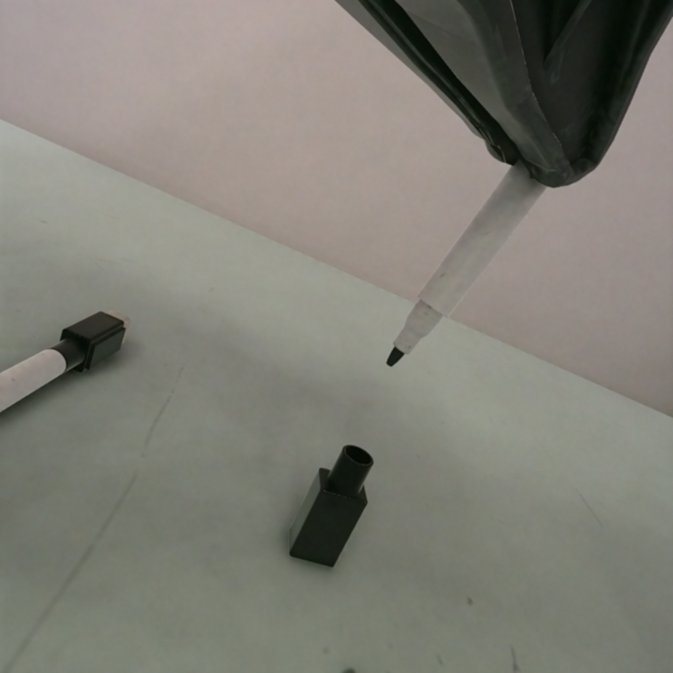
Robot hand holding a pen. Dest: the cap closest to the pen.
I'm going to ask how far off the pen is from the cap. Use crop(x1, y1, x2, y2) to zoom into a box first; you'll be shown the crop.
crop(280, 190, 570, 480)
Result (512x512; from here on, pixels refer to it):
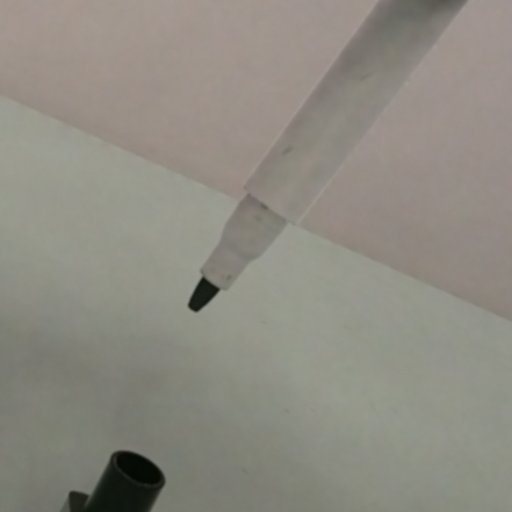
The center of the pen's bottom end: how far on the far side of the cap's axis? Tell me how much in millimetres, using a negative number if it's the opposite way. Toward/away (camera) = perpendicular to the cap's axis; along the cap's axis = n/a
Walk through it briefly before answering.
Leading end at [191, 309], cap at [138, 468]
Gap along the axis ≈ 26.5 mm
Pushed straight in, it lands at [116, 461]
Its miss has a component of 3.9 px to the near side
Scale that way ≈ 3.23 px/mm
Offset = 3.9 / 3.23 = 1.2 mm
So: -1.2
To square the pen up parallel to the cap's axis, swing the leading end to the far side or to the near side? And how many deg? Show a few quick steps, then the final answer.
If it were straight, the pen would be seen about 72° from end-on
It's seen about 76° from end-on
Its top leans 76 - 72 = 4° to the far side, so its leading end points to the near side
So: 4° to the far side
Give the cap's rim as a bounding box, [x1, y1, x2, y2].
[115, 453, 160, 484]
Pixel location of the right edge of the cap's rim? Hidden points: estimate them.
[160, 480]
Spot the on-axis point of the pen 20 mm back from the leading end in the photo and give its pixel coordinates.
[277, 194]
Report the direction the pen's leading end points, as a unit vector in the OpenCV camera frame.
[-0.55, 0.79, 0.26]
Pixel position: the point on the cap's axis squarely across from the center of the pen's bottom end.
[214, 318]
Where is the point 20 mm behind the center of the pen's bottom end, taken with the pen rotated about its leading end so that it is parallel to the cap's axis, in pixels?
[255, 182]
